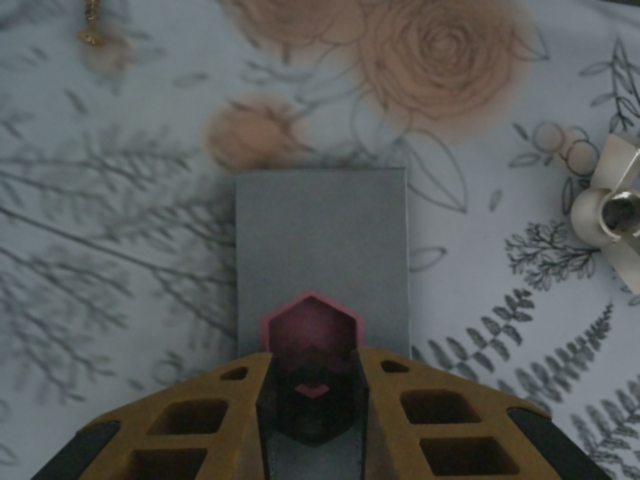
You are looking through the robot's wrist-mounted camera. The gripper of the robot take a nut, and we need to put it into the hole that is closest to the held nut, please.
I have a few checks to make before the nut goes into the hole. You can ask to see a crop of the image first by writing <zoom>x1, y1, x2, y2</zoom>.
<zoom>160, 190, 450, 480</zoom>
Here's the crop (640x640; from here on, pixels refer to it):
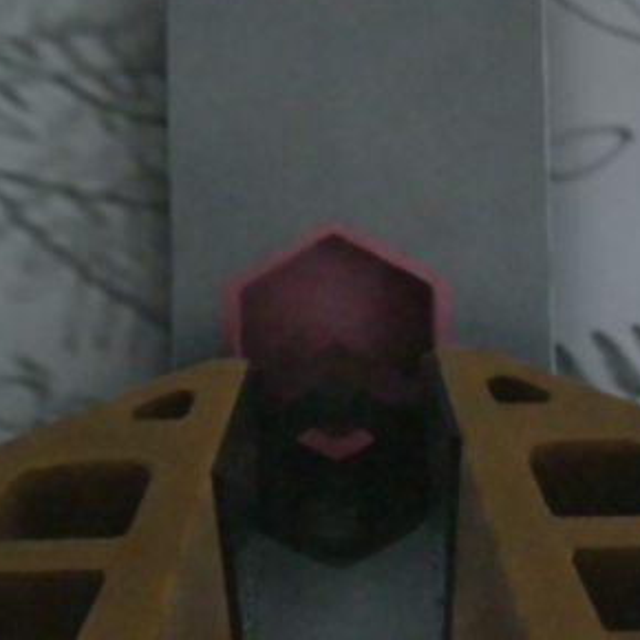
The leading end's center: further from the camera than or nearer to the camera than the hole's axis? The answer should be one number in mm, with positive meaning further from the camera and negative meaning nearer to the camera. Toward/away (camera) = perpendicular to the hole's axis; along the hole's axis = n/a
+8.3
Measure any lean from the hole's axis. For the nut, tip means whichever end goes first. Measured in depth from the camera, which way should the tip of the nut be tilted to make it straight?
Away from the camera
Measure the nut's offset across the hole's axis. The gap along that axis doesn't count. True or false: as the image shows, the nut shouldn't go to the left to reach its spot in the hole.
False
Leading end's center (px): (337, 428)
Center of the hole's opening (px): (335, 346)
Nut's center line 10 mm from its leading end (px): (336, 475)
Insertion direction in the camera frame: [0.00, 0.01, 1.00]
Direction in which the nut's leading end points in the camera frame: [-0.01, -0.11, 0.99]
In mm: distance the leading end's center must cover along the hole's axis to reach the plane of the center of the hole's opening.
Hard to tell when looking along the axis: roughly 0 to 4 mm. A look from the side would help.
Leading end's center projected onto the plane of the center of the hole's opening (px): (338, 424)
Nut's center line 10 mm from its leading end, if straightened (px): (336, 463)
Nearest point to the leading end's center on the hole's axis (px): (335, 349)
